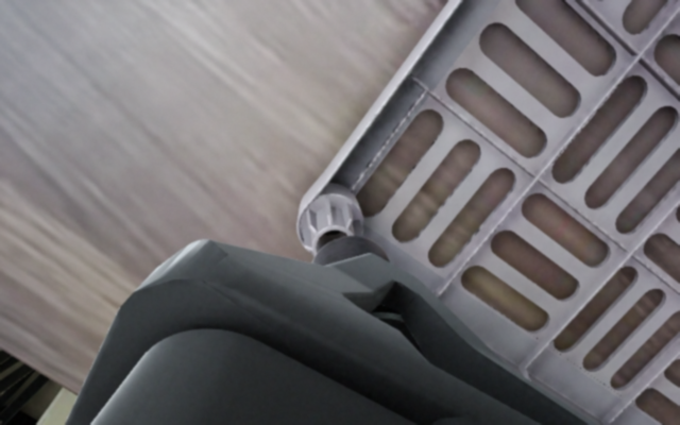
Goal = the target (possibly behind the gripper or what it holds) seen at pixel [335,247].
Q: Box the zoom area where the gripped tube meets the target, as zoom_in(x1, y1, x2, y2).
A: zoom_in(290, 180, 440, 330)
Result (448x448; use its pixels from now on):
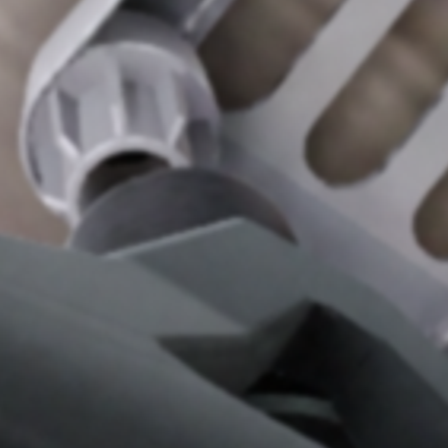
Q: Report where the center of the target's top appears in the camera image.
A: (135, 200)
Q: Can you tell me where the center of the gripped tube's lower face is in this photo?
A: (177, 264)
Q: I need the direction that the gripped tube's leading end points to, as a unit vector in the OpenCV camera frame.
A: [-0.11, -0.41, 0.91]
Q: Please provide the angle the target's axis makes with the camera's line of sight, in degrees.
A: 22
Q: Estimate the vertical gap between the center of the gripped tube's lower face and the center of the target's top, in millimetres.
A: 15
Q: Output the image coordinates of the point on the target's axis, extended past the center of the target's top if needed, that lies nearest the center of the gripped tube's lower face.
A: (146, 258)
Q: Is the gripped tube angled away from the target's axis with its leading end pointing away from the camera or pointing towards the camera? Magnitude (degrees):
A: 7° towards
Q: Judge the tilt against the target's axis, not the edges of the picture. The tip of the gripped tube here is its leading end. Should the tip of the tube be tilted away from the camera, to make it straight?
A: Yes
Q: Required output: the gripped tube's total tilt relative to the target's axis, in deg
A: 7
